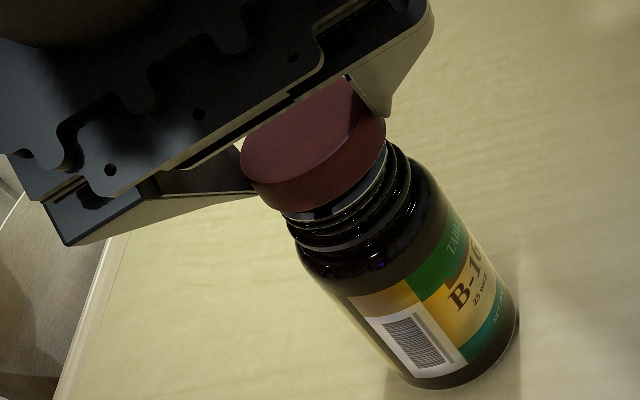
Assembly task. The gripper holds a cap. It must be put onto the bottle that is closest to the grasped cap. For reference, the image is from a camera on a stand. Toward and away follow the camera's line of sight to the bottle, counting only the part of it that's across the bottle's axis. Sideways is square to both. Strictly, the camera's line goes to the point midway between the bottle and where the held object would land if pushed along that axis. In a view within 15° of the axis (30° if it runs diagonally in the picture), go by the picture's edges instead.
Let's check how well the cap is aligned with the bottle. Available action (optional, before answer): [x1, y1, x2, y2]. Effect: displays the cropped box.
[210, 80, 410, 280]
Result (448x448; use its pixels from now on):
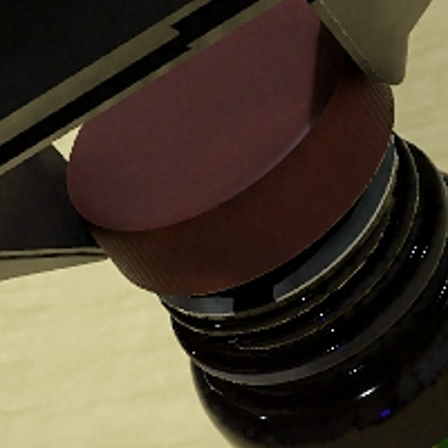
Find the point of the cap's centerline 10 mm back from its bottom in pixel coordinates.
(208, 115)
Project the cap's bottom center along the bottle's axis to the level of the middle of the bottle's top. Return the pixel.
(266, 192)
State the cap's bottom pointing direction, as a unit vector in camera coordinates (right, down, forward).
[0.50, 0.64, 0.59]
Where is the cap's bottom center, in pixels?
(249, 170)
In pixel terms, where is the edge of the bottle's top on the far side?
(212, 129)
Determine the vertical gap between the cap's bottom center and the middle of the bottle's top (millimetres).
4
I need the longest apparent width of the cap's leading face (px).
328
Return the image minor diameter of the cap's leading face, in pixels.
183
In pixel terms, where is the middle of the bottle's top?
(263, 196)
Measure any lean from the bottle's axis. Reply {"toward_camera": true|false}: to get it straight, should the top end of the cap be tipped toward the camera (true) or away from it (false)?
{"toward_camera": true}
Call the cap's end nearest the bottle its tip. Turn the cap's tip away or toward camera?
away
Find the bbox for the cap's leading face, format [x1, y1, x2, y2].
[111, 51, 396, 297]
